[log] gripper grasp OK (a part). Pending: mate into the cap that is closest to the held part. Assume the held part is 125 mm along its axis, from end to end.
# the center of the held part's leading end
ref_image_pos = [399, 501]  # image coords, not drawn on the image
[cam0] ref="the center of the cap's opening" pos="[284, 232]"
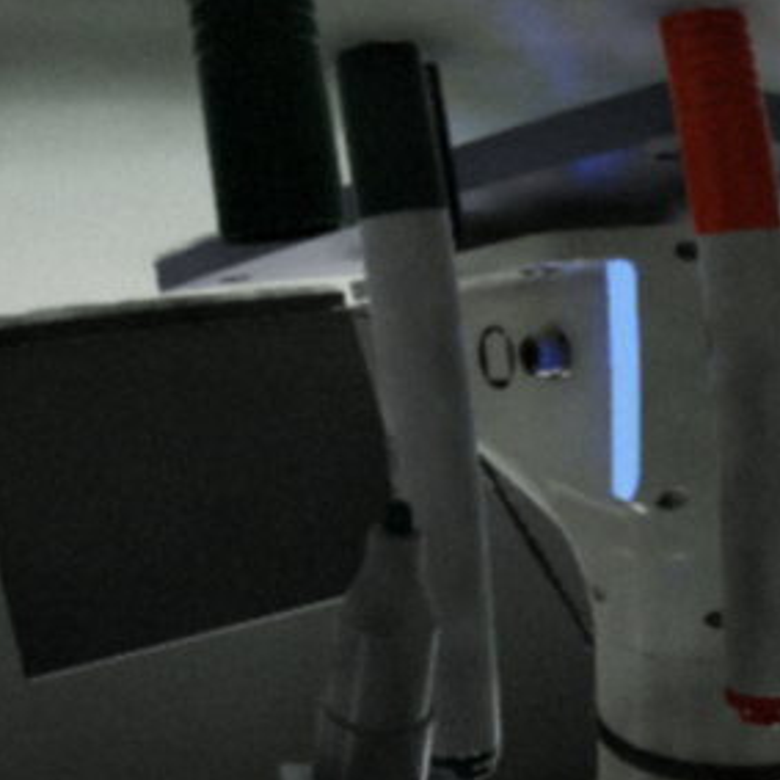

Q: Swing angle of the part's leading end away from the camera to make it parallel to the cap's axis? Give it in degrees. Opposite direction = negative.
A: +10.8

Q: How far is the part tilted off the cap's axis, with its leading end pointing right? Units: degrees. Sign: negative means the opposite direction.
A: +11.0

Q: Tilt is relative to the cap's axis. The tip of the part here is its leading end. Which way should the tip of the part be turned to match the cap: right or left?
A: Left

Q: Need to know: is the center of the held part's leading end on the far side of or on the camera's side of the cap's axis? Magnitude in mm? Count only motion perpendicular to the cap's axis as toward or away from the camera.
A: Hard to tell from this view: somewhere between 0 mm and 11 mm to the far side. A closer look or another angle would help.

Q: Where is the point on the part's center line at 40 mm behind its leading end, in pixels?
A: [372, 764]

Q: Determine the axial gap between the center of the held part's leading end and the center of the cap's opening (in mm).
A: 36 mm

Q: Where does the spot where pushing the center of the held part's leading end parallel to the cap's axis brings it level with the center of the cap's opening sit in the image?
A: [361, 224]
